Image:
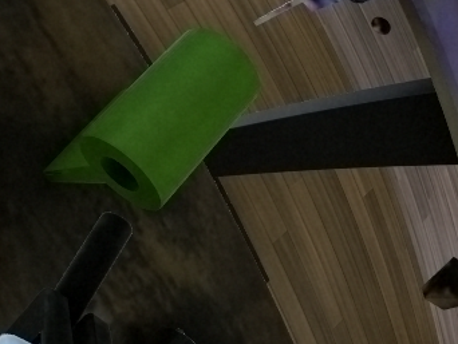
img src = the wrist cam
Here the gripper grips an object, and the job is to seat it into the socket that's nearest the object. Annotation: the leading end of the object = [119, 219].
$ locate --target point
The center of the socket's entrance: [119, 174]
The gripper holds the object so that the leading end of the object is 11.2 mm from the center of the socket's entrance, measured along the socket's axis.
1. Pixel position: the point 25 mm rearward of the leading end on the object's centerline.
[72, 294]
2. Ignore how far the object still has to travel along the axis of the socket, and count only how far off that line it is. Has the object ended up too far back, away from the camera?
No
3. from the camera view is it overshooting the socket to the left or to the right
to the right
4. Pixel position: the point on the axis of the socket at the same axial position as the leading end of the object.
[94, 201]
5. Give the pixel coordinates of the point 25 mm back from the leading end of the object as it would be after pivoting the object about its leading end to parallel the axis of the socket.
[61, 285]
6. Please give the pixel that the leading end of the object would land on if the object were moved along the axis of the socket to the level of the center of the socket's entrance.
[144, 191]
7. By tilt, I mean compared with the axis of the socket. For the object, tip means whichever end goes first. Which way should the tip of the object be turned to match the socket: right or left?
Right
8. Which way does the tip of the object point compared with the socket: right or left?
Left
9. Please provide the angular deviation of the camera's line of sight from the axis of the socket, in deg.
71 degrees
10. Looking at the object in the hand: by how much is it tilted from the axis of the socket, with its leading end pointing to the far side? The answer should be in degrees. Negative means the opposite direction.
-1
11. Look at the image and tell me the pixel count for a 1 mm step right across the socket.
3.4
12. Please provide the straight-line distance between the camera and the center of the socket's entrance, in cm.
15.4 cm
